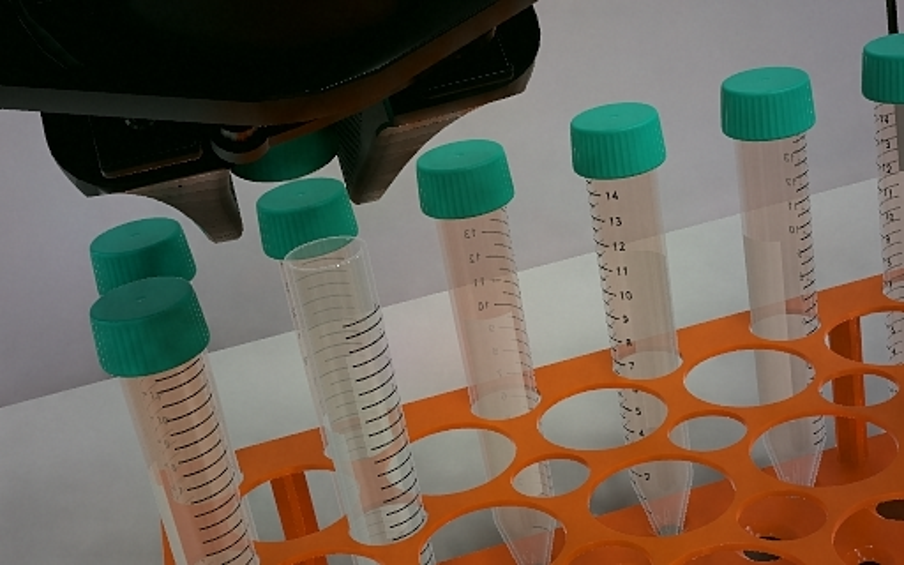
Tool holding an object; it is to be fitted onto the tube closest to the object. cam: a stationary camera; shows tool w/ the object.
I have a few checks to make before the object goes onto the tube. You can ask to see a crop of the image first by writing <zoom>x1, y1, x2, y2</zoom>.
<zoom>170, 80, 430, 340</zoom>
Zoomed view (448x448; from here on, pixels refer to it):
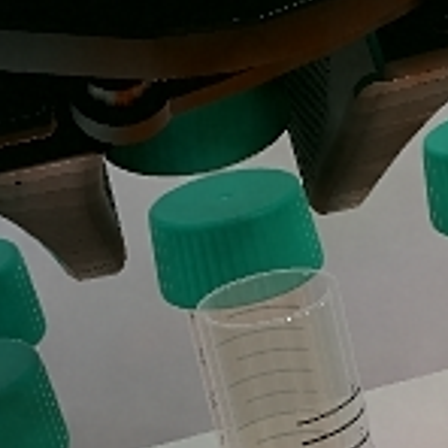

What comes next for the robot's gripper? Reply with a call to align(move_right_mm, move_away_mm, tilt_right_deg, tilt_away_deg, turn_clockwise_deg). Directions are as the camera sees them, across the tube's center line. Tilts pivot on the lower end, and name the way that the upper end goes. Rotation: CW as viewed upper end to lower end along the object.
align(3.4, -0.1, -1, 11, 0)

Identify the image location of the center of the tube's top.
[266, 297]

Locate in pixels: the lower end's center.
[195, 128]

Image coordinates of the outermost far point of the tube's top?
[260, 272]

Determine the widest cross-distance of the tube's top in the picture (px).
145 px

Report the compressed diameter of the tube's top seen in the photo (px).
52 px

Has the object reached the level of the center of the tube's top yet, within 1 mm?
no

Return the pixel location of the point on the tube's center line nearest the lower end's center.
[225, 121]

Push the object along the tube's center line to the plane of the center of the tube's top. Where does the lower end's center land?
[237, 303]
